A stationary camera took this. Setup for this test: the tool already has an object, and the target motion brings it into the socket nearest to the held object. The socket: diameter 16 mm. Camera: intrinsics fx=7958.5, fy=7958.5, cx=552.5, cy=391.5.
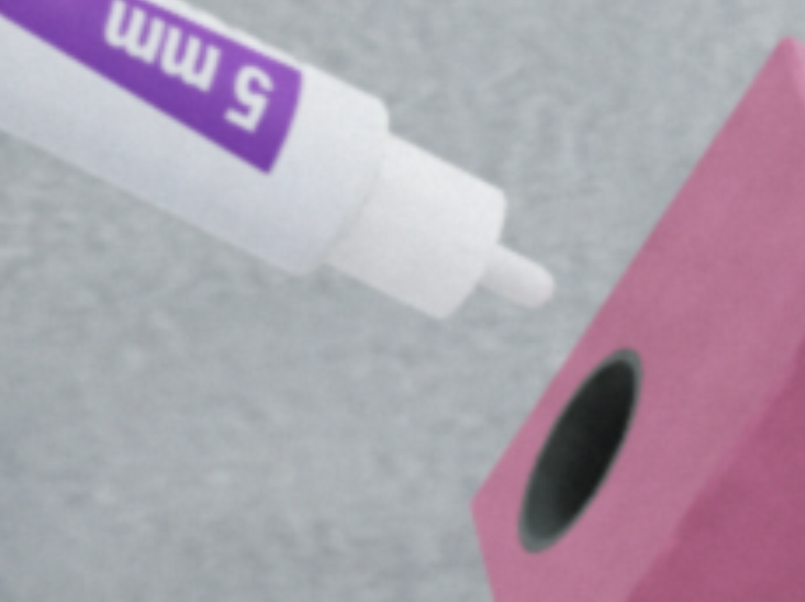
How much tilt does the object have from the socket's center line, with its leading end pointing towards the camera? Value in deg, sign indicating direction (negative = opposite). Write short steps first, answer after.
If it were straight, the object would be seen about 72° from end-on
It's seen about 71° from end-on
Its rear end leans 72 - 71 = 1° nearer to the camera, so its leading end points further from the camera
So: -1
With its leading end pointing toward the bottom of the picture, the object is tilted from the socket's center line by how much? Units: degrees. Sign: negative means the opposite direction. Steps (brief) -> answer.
Leading end at [550, 295]
30 mm back along its center line: [224, 131]
If it were straight, that would be at [227, 123]
The difference has a component of 8.2 px toward the bottom of the picture
At about 12.86 px/mm, that's 8.2 / 12.86 = 0.6 mm
Its rear end leans asin(0.6 / 30) = 1° that way, so its leading end points toward the top of the picture
So: -1
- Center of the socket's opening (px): [580, 450]
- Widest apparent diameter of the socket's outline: 201 px
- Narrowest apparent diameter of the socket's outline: 65 px
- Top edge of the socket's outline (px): [626, 361]
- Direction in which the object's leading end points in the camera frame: [0.84, 0.42, 0.33]
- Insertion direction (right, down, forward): [0.84, 0.44, 0.32]
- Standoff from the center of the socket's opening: 8.0 mm
